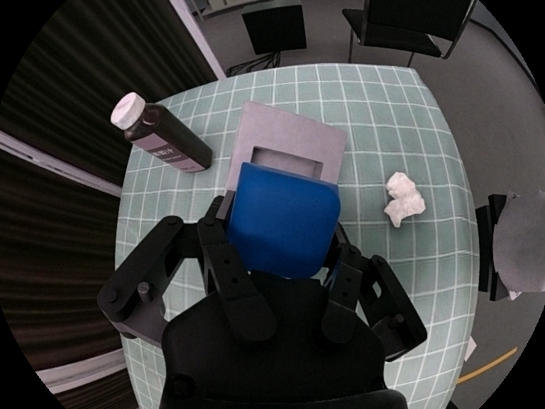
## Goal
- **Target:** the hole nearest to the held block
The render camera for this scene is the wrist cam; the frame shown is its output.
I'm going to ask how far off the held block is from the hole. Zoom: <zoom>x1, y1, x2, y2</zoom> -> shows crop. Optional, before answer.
<zoom>180, 80, 370, 270</zoom>
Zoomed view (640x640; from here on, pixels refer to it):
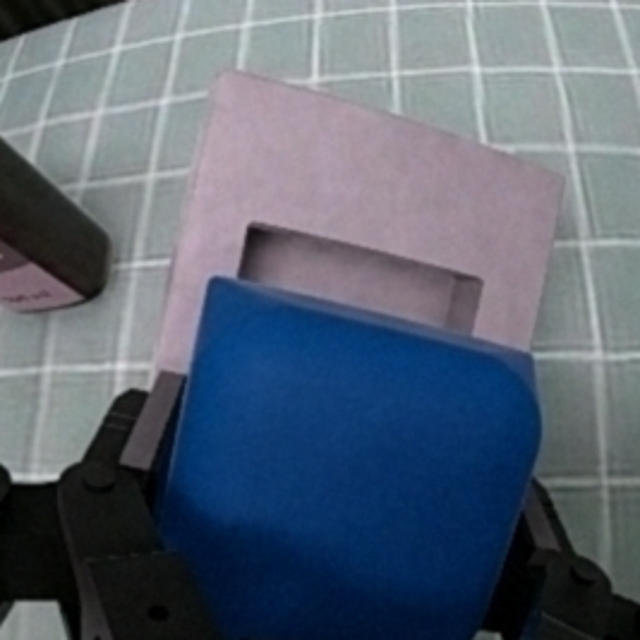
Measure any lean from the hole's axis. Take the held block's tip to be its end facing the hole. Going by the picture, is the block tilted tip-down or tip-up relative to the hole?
tip-down
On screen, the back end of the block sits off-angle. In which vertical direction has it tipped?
Up
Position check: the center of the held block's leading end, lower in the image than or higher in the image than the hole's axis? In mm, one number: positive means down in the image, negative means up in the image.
11
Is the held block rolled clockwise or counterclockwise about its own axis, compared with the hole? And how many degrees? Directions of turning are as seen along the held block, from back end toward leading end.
clockwise, 1 deg
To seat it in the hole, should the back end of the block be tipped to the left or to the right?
right
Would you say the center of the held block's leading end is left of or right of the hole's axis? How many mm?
left, 12 mm
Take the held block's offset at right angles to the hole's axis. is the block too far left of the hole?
yes
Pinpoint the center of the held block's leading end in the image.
(323, 435)
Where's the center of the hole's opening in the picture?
(347, 375)
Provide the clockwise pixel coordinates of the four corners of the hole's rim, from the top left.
(248, 220), (484, 279), (429, 508), (198, 481)
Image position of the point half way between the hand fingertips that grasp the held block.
(332, 449)
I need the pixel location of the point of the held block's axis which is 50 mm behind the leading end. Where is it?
(348, 503)
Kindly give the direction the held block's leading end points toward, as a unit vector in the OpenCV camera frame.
[-0.07, -0.20, 0.98]
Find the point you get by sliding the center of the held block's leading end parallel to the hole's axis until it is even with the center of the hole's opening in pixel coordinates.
(303, 418)
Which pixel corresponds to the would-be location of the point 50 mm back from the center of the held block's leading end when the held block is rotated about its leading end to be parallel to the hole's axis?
(405, 507)
